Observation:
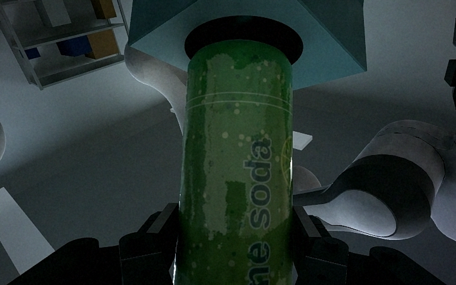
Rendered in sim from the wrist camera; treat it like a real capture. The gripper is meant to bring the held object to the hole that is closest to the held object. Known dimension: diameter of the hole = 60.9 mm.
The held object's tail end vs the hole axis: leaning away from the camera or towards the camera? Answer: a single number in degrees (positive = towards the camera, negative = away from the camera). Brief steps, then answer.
If it were straight, the held object would be seen about 62° from end-on
It's seen about 64° from end-on
Its tail end leans 64 - 62 = 2° away from the camera, so its leading end points towards the camera
Final answer: -2
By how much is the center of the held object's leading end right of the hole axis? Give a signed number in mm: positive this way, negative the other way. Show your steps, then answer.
Leading end at [240, 61], hole at [243, 52]
Gap along the axis ≈ 1.1 mm
Pushed straight in, it lands at [240, 59]
Its miss has a component of 2.7 px left
Scale that way ≈ 1.86 px/mm
Offset = 2.7 / 1.86 = 1.5 mm
Final answer: -1.5
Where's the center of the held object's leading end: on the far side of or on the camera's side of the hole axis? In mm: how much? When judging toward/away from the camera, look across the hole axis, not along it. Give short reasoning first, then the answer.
Leading end at [240, 61], hole at [243, 52]
Gap along the axis ≈ 1.1 mm
Pushed straight in, it lands at [240, 59]
Its miss has a component of 7.0 px away from the camera
Scale that way ≈ 0.93 px/mm
Offset = 7.0 / 0.93 = 7.5 mm
Final answer: 7.5 mm to the far side
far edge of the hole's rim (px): [242, 77]
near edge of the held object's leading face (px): [240, 36]
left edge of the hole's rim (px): [185, 51]
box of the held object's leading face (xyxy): [194, 36, 286, 79]
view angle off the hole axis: 61 degrees
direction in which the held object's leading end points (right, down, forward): [0.04, -0.98, 0.18]
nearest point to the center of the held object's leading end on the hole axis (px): [243, 54]
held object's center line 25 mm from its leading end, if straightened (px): [238, 104]
